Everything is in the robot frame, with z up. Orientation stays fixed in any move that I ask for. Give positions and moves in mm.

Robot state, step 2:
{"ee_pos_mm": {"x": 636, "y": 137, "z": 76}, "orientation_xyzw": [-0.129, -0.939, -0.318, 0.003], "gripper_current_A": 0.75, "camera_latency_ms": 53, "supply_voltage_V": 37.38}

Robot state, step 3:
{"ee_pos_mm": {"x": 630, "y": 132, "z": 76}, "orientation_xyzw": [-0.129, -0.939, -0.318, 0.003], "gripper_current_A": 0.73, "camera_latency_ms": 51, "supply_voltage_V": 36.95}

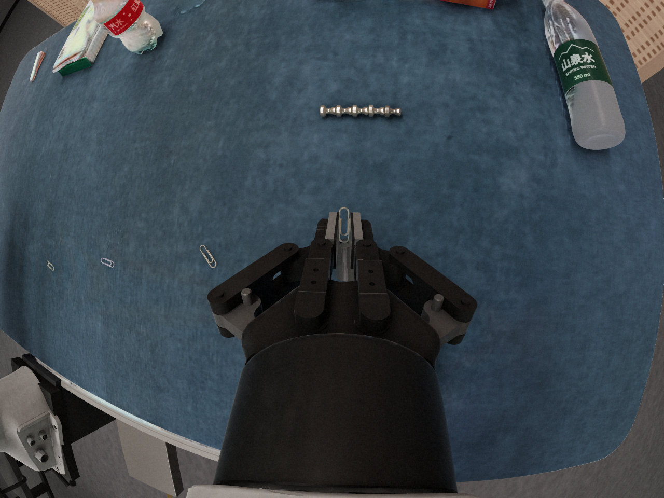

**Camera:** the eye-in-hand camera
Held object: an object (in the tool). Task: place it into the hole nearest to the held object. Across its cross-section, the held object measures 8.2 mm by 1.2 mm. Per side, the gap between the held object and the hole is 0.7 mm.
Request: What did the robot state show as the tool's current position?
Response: {"x": 630, "y": 132, "z": 76}
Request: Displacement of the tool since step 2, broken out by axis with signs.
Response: {"x": -6, "y": -5, "z": 0}
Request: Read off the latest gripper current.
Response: 0.73 A
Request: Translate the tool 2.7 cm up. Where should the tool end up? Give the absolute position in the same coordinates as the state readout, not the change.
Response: {"x": 630, "y": 132, "z": 103}
